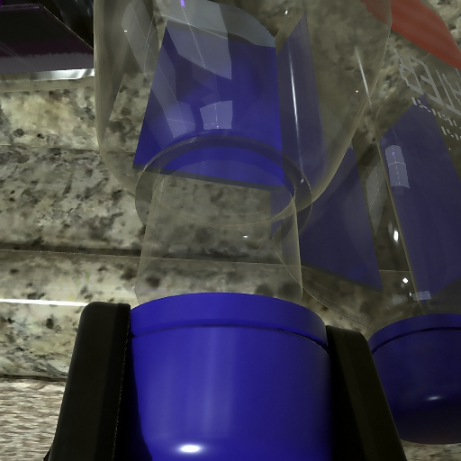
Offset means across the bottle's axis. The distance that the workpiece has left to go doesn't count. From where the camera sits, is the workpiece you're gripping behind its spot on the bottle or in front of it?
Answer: Behind
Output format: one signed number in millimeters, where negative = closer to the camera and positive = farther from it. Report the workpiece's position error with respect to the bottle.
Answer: 2.1
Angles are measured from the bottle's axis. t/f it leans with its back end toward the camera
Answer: false
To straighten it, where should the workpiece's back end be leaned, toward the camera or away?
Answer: It should be leaned toward the camera.
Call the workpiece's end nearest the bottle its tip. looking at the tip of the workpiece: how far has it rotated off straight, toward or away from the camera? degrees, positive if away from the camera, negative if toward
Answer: -10°
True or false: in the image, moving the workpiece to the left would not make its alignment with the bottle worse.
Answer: True
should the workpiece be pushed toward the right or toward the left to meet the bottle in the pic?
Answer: toward the left
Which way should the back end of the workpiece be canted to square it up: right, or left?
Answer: It should be canted left.
